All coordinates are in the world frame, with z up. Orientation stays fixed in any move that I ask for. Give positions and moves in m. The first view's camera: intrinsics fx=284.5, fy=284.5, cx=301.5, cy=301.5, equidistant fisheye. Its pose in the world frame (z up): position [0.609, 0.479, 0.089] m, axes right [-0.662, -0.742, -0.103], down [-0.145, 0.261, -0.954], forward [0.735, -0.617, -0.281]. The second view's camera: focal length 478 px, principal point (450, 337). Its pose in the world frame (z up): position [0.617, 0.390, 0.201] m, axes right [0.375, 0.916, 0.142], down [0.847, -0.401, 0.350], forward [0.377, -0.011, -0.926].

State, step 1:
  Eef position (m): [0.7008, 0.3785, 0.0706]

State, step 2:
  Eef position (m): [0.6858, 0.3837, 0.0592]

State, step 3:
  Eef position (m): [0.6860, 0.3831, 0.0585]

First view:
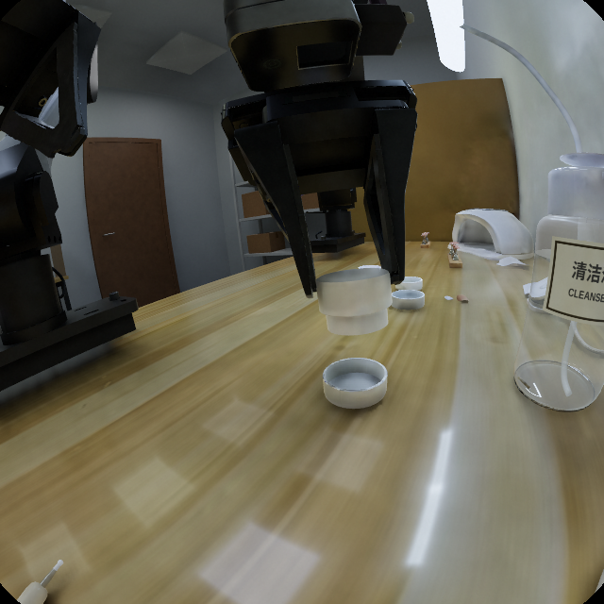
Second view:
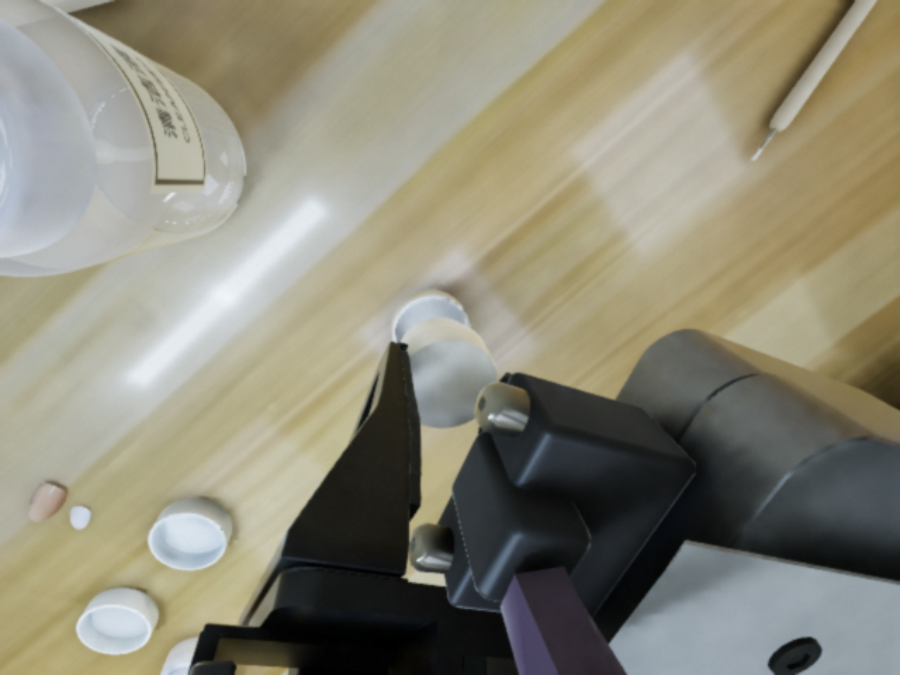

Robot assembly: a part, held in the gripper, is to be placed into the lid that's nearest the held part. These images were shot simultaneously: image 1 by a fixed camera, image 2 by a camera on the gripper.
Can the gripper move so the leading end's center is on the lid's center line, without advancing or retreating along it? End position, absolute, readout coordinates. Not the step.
[0.6888, 0.3831, 0.0585]

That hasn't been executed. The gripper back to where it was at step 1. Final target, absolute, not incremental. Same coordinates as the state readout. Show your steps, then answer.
Now at [0.6860, 0.3831, 0.0585]
Move by [0.0148, -0.0046, 0.0121]
x: 0.6860 + 0.0148 = 0.7008
y: 0.3831 - 0.0046 = 0.3785
z: 0.0585 + 0.0121 = 0.0706
So: [0.7008, 0.3785, 0.0706]

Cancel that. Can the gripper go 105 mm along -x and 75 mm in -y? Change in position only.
[-0.1050, -0.0750, 0.0000]
